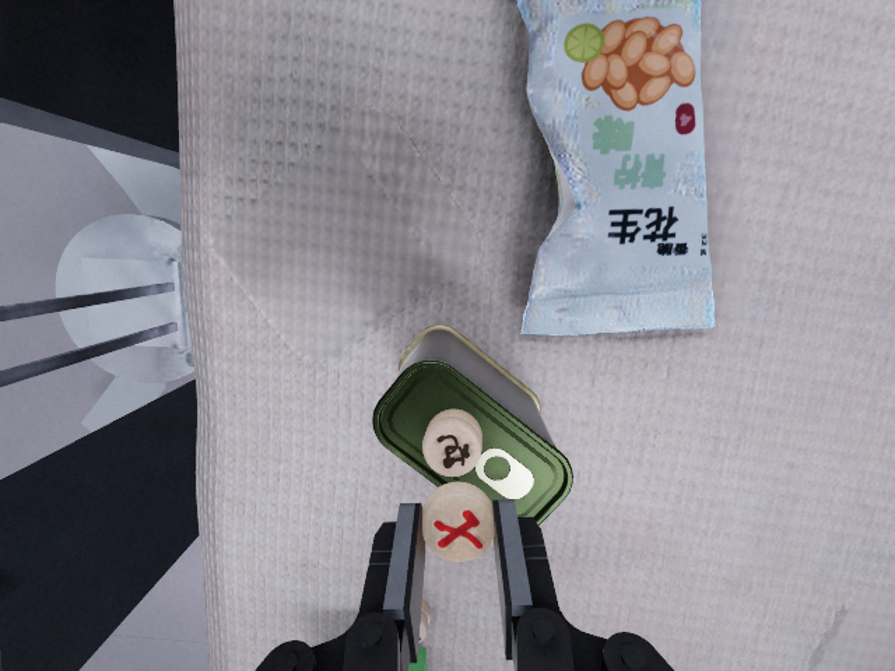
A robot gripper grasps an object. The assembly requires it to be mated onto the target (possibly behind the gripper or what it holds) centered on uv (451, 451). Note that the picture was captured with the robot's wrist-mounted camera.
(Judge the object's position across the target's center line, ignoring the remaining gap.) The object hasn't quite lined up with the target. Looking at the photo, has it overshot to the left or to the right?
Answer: It has overshot to the right.
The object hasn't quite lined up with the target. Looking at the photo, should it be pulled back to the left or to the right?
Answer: It should be pulled back to the left.
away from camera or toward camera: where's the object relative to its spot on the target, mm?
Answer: away from camera, 5.8 mm
